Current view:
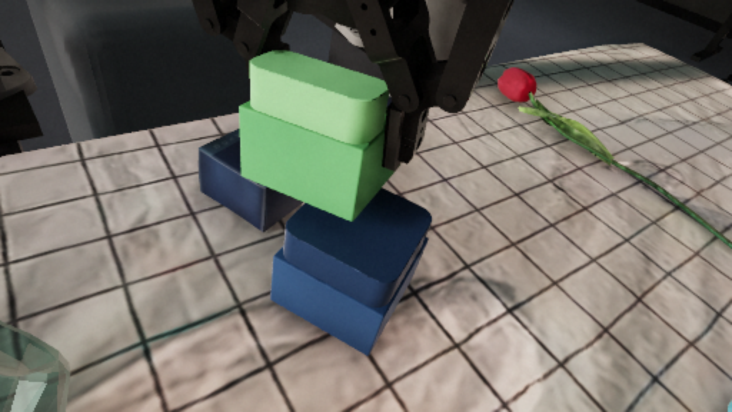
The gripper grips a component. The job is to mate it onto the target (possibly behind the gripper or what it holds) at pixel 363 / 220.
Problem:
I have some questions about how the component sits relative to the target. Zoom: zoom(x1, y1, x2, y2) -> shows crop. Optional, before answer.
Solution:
zoom(140, 0, 510, 370)
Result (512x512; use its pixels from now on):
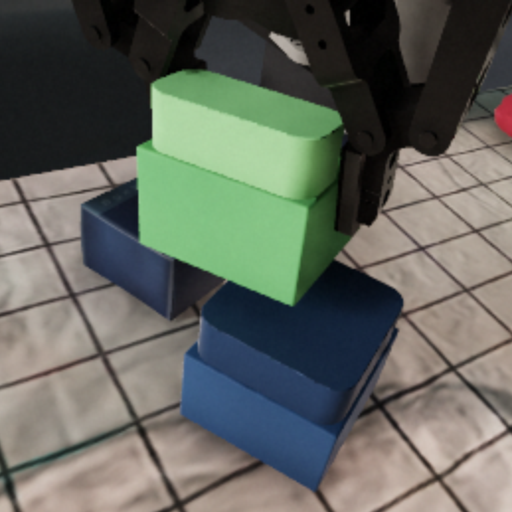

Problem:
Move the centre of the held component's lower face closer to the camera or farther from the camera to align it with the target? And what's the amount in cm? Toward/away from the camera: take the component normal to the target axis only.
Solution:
Closer, 2.53 cm

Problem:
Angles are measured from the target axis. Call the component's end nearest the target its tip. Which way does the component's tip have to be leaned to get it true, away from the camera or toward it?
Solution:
Away

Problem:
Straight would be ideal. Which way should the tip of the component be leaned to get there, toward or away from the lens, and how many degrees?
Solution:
Away from the lens, 6°

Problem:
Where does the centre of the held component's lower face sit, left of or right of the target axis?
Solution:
Left

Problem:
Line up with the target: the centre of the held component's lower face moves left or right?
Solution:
Right

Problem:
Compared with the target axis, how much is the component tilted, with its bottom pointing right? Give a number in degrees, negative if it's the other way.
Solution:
3

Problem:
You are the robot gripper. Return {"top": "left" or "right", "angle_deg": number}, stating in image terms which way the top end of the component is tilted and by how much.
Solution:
{"top": "left", "angle_deg": 3}

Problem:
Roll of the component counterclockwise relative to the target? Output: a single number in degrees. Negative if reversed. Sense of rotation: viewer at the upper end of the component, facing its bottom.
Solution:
1

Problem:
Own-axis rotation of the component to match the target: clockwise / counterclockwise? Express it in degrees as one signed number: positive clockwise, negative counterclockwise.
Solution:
1

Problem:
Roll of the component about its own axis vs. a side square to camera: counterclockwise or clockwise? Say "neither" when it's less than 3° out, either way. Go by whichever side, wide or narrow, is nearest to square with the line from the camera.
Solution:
Clockwise

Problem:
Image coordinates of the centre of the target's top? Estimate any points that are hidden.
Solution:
(308, 304)

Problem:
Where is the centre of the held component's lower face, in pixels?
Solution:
(257, 235)

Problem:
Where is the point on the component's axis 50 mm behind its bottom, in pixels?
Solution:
(270, 109)

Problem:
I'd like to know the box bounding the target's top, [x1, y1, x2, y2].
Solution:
[189, 230, 411, 400]

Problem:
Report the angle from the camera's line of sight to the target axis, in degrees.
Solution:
46°

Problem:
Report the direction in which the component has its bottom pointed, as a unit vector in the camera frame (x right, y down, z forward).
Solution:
[-0.14, 0.79, 0.59]

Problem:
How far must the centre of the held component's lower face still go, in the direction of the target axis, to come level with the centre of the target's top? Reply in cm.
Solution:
0.64 cm

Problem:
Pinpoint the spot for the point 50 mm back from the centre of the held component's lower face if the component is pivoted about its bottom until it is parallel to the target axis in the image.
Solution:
(276, 116)

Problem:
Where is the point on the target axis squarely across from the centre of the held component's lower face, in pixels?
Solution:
(311, 292)

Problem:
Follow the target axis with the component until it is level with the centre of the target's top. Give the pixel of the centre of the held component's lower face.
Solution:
(255, 247)

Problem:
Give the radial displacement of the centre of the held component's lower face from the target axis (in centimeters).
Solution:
3.47 cm
